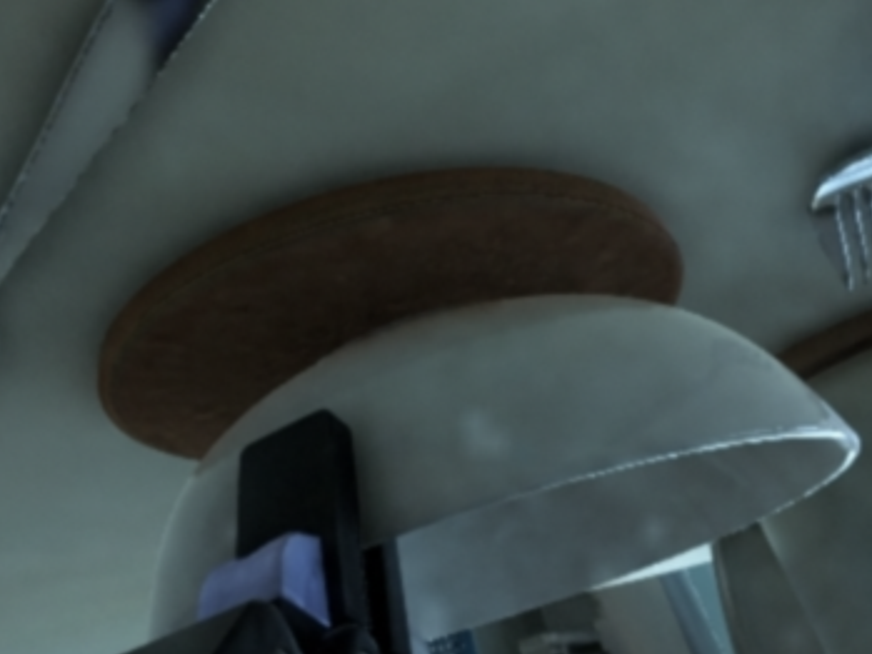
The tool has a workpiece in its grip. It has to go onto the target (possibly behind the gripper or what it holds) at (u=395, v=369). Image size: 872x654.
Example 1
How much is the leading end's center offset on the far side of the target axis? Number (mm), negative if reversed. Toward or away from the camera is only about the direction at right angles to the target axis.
-9.7
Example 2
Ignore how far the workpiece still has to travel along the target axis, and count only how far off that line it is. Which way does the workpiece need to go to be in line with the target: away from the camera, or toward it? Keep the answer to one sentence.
It needs to go away from the camera.
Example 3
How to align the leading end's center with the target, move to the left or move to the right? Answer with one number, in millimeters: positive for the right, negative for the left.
-9.1
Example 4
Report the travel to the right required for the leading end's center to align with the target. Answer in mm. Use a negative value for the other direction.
-9.1
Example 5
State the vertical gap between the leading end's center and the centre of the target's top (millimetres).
8.6
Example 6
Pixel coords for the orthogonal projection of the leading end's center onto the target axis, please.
(401, 395)
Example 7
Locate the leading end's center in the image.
(426, 377)
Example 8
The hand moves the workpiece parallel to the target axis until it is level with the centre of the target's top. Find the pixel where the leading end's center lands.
(419, 351)
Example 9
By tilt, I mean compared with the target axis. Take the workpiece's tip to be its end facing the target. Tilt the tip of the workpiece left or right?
Right
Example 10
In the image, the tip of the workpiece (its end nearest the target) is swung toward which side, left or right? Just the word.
left
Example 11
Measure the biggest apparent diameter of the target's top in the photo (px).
598
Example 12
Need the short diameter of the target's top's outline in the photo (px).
239
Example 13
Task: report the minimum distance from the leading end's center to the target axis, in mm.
13.2
